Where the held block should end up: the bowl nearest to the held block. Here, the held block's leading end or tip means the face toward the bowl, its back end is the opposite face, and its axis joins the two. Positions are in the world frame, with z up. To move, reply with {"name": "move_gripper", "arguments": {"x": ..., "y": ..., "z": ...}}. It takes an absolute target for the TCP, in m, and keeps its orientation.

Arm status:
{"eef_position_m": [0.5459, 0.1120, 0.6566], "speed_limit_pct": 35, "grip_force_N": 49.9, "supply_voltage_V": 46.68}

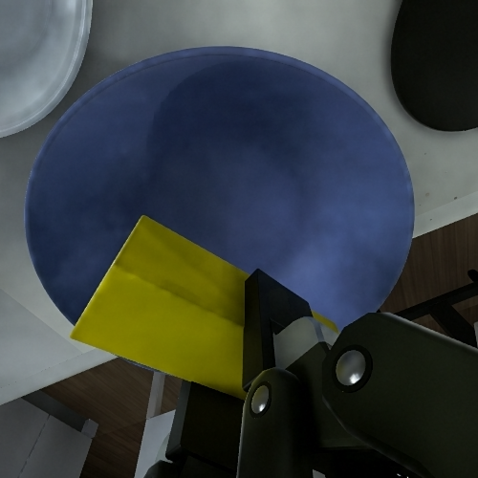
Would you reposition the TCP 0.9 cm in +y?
{"name": "move_gripper", "arguments": {"x": 0.5459, "y": 0.1210, "z": 0.6566}}
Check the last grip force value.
49.9 N
